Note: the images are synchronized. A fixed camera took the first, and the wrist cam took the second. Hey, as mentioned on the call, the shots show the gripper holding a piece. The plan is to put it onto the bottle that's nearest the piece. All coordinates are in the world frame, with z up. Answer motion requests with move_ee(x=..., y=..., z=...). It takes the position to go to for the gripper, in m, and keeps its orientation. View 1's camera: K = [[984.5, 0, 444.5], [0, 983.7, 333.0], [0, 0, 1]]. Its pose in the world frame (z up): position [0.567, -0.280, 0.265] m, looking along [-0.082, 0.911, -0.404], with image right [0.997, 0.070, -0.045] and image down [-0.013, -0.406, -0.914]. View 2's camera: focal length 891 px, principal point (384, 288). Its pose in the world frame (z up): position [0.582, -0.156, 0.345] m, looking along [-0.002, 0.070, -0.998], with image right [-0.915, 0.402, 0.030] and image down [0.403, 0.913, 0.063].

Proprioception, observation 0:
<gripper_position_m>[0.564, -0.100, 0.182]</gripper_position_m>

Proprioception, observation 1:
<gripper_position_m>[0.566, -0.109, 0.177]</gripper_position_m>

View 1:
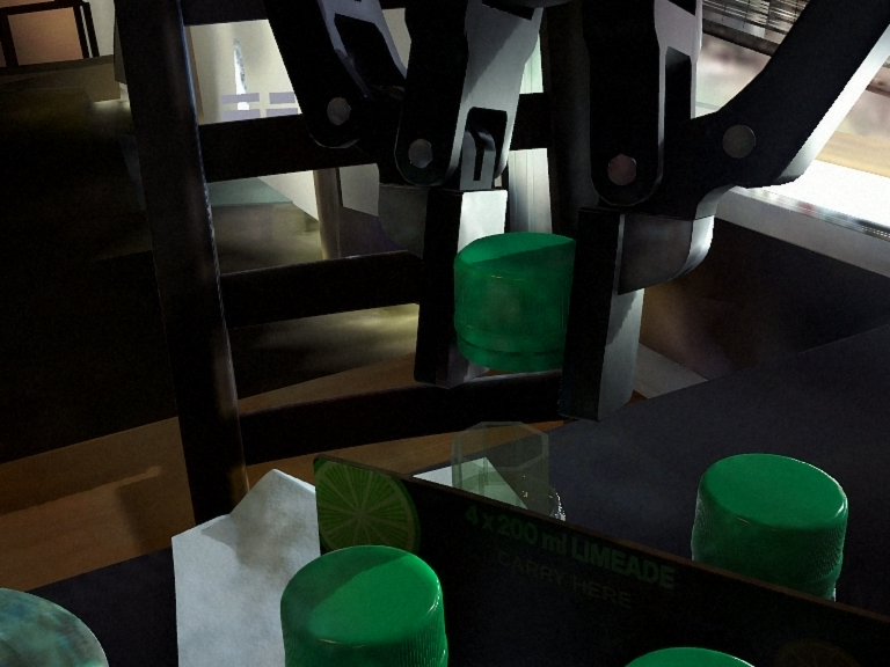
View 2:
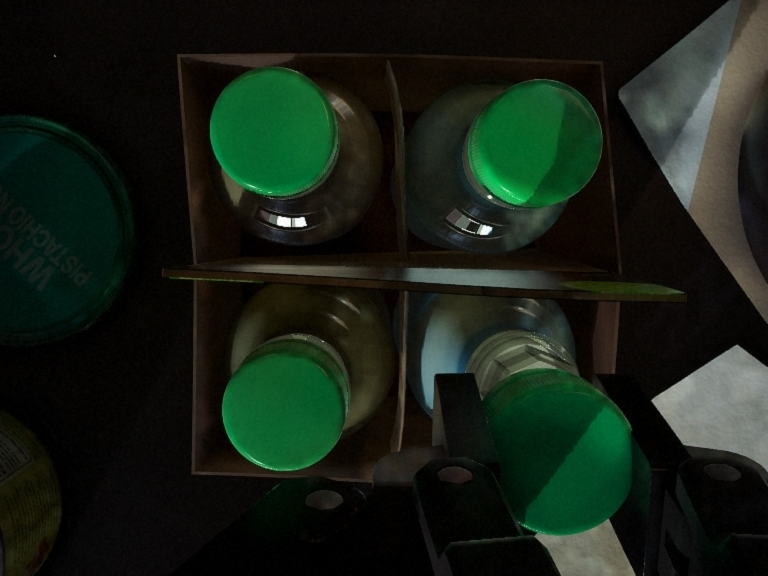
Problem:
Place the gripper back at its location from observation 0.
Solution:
move_ee(x=0.564, y=-0.100, z=0.182)
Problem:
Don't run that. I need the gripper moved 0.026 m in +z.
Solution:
move_ee(x=0.566, y=-0.109, z=0.203)
